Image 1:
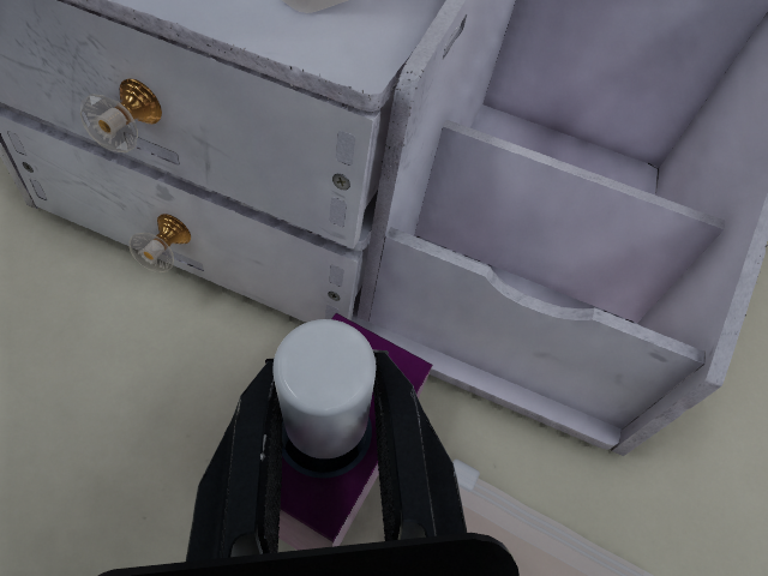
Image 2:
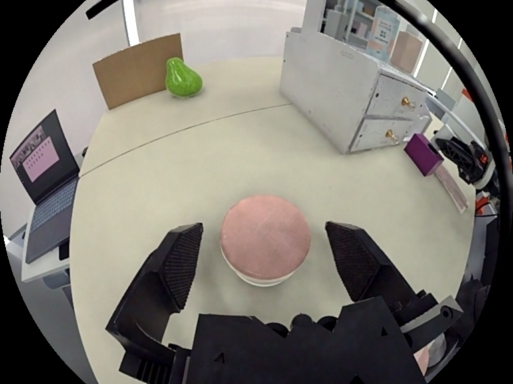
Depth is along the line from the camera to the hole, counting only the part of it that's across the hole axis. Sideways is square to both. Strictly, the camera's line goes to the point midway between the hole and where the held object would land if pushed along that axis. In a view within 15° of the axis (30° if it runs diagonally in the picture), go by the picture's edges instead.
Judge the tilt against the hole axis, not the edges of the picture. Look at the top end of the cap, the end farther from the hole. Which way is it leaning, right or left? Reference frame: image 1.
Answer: Left
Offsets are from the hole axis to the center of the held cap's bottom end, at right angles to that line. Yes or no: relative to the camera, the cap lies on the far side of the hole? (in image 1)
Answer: Yes
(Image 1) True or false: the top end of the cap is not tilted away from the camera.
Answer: True
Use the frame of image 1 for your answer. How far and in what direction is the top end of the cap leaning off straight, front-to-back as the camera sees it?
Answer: 7° toward the camera
